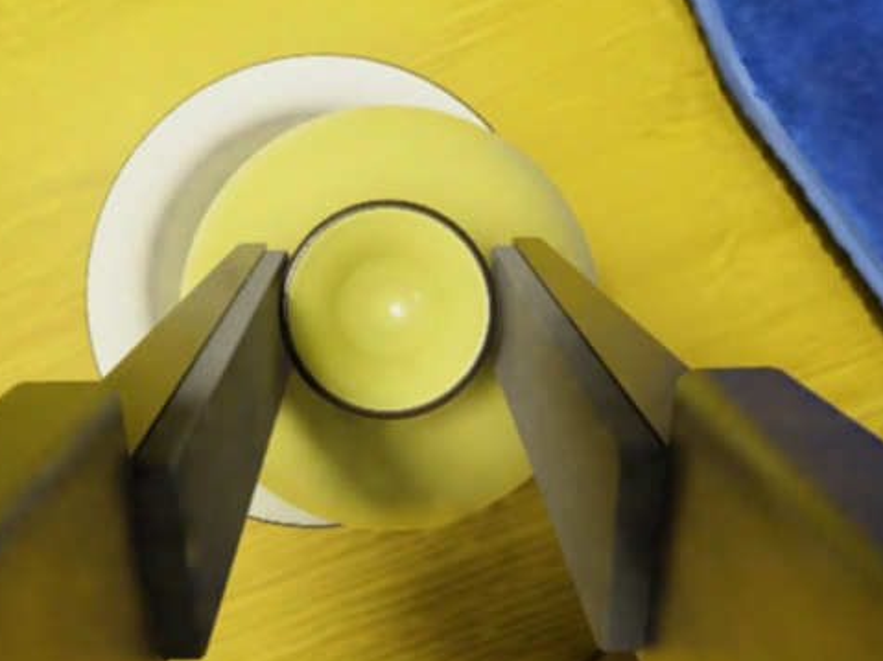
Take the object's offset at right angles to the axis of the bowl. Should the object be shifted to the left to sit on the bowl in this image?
Yes
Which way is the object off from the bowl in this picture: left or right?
right
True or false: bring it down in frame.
False
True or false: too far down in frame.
True
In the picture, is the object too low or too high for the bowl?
It's too low in the picture.
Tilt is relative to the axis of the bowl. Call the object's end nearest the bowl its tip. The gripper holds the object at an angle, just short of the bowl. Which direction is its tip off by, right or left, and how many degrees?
Left, 4 degrees
